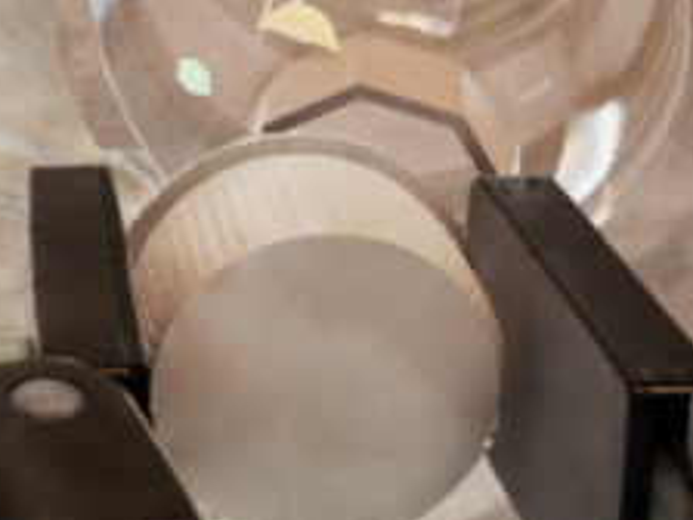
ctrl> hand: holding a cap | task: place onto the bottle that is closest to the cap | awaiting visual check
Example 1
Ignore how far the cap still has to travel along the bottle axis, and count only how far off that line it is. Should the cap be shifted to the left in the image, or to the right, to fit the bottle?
It should be shifted to the right.
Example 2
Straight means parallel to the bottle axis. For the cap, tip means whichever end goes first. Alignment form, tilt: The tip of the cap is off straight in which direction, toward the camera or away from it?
The tip is off straight by 5° away from the camera.
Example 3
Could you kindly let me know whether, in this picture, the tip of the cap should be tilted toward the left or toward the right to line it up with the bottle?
The tip should be tilted toward the right.
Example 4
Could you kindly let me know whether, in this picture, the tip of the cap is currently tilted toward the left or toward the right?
The tip is tilted toward the left.
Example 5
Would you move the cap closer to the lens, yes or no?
Yes
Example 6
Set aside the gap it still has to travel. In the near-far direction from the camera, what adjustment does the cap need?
Move it nearer the camera.
